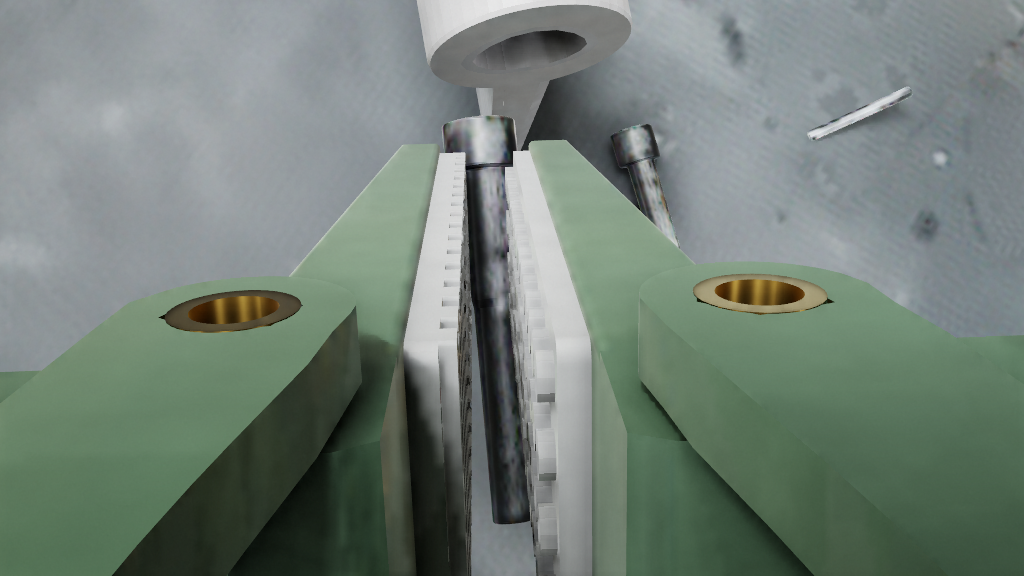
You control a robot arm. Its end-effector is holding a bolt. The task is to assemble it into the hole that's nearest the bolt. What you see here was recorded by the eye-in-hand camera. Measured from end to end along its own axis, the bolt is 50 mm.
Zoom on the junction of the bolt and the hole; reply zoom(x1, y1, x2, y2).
zoom(200, 0, 630, 430)
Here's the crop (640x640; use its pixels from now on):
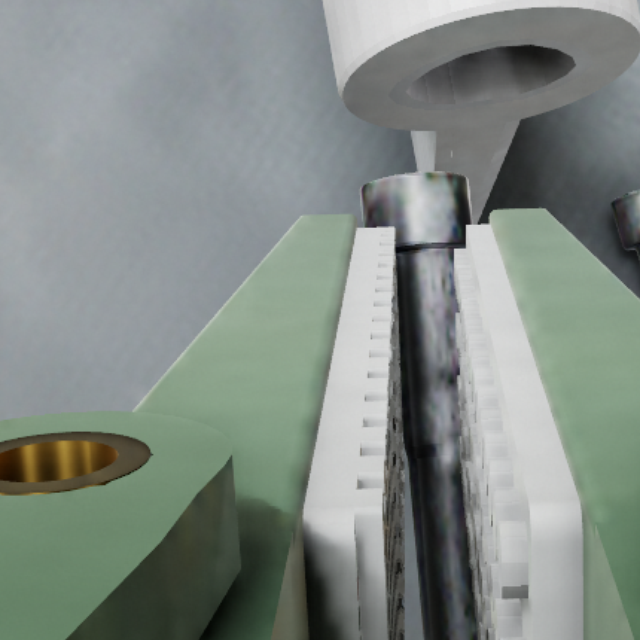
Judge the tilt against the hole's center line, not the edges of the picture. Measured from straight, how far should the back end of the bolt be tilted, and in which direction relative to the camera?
4°, toward the camera
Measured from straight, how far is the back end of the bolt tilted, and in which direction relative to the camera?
4°, away from the camera
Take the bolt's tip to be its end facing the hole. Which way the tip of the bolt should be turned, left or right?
It should be turned to the left.
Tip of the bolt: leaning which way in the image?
Right
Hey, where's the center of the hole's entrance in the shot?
x=492, y=74
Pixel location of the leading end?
x=413, y=178
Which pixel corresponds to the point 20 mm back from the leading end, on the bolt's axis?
x=436, y=414
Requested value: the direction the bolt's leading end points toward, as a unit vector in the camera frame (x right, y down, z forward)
[-0.10, -0.99, 0.06]
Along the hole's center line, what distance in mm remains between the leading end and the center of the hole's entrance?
7.9 mm
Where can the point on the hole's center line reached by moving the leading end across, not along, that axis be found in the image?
x=508, y=162
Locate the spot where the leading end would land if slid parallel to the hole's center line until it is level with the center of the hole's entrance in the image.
x=398, y=90
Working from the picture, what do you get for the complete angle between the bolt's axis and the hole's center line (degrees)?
6
